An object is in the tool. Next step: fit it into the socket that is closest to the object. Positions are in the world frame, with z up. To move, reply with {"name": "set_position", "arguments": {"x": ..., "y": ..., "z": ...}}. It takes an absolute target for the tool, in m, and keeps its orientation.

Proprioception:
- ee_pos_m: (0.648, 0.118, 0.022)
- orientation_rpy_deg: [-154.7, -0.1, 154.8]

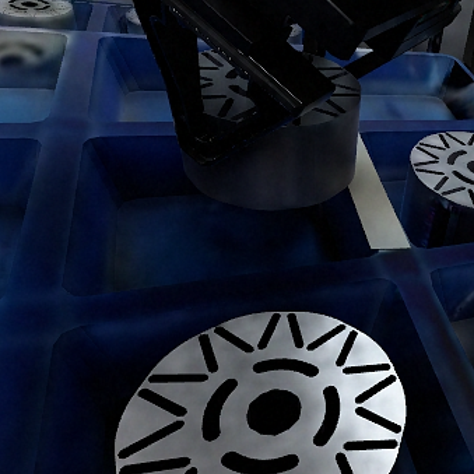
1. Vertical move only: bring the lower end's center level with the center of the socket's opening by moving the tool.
{"name": "set_position", "arguments": {"x": 0.648, "y": 0.118, "z": 0.017}}
